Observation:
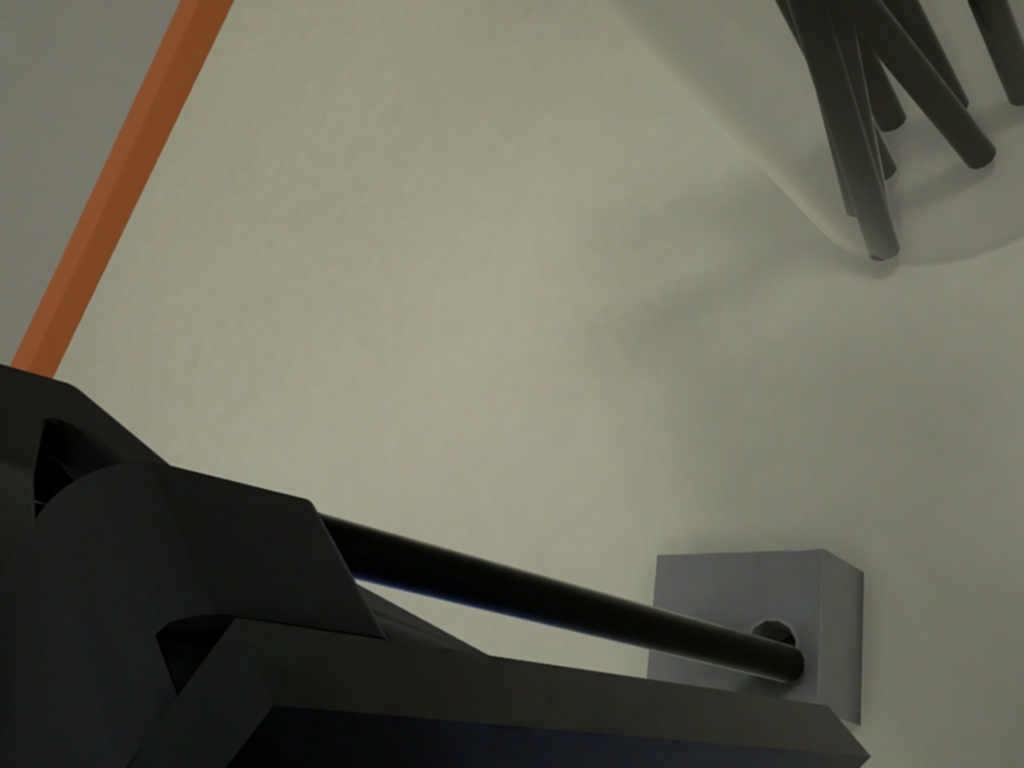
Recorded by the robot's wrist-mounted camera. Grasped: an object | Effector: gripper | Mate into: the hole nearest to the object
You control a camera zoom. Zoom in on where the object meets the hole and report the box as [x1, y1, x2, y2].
[710, 600, 870, 760]
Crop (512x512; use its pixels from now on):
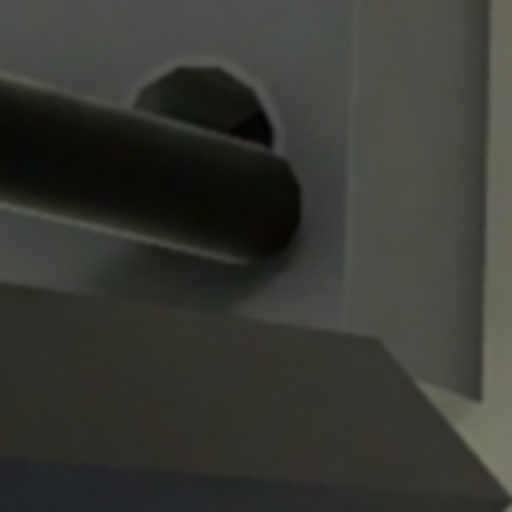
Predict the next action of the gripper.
Tilt the object's tail end 4° toward the top of the picture and 4° to the near side, pivoting on its leading end. Shift the object 2.1 mm toward the top of the picture and 7.3 mm to the far side. Then push it straight in.
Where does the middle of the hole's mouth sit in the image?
[194, 151]
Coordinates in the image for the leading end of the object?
[250, 204]
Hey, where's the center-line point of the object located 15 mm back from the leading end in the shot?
[139, 175]
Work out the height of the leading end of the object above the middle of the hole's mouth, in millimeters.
2.9 mm
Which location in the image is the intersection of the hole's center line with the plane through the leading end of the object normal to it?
[177, 144]
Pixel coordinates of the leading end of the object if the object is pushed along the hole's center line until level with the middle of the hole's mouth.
[267, 211]
